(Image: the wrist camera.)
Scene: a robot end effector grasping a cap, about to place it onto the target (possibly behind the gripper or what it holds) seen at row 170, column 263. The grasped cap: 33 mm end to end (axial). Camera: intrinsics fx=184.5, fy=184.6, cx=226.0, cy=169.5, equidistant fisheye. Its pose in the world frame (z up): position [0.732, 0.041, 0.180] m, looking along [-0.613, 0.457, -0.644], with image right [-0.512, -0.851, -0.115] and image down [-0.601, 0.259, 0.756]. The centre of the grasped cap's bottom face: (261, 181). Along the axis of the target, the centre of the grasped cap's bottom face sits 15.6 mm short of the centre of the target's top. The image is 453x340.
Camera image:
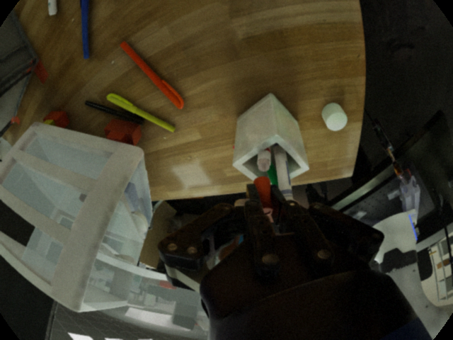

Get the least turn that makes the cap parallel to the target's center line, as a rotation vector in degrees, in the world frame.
[-6, 1, 0]
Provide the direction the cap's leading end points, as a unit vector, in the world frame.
[0.01, 0.11, -0.99]
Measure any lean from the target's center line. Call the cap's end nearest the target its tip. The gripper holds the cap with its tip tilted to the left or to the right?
The tip is tilted to the left.
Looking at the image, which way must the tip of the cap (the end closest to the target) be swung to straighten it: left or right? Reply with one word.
right
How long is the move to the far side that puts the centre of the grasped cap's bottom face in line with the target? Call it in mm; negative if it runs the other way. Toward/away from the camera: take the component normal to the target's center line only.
2.5
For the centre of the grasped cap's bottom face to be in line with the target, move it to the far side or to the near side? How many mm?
far side, 2.5 mm
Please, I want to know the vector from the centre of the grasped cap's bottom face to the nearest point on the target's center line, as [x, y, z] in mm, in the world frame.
[-3.1, -1.2, 0.0]
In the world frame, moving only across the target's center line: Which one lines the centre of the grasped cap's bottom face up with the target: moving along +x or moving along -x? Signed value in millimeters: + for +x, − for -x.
-3.1
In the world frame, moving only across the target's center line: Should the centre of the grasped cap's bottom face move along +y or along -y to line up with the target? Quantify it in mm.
-y, 1.2 mm
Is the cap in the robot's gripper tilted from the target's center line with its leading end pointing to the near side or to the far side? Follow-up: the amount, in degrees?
far side, 1.6°
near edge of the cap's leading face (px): (261, 176)
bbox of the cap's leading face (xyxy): [253, 176, 269, 186]
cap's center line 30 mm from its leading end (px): (265, 209)
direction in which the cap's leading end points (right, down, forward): [0.02, -0.73, 0.68]
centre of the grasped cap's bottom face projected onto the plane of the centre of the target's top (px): (261, 169)
